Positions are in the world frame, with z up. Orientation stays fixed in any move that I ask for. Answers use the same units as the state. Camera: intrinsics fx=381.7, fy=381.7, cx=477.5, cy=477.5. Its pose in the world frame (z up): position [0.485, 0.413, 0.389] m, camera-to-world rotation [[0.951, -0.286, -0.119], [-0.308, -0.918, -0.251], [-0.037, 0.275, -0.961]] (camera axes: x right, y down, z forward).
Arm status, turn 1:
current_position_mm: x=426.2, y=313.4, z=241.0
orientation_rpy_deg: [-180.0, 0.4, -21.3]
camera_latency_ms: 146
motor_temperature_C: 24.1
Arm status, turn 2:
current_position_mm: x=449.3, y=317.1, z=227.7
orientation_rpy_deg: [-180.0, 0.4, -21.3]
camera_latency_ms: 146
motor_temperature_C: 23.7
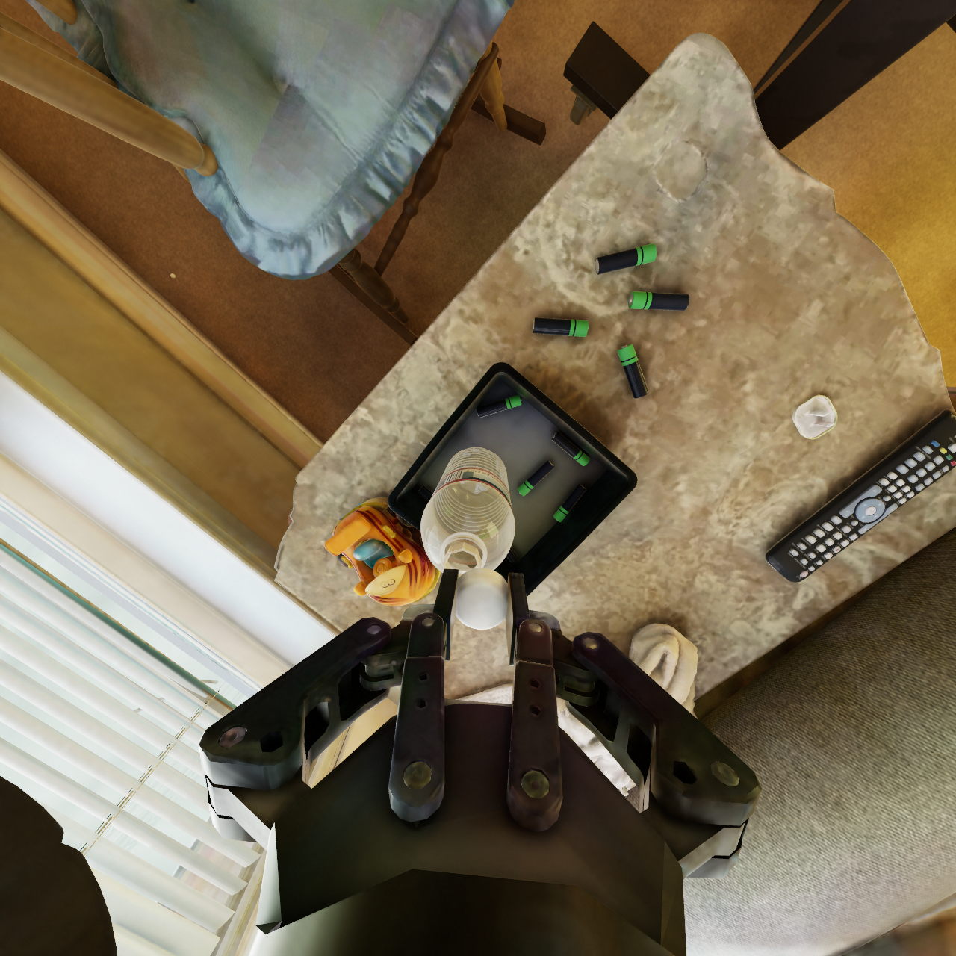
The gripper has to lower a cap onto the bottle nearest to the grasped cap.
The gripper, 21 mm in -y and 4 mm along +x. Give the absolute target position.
x=453.3, y=296.1, z=227.7
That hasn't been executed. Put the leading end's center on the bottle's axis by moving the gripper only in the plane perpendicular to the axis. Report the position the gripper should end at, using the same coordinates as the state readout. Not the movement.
x=437.1, y=318.1, z=227.7
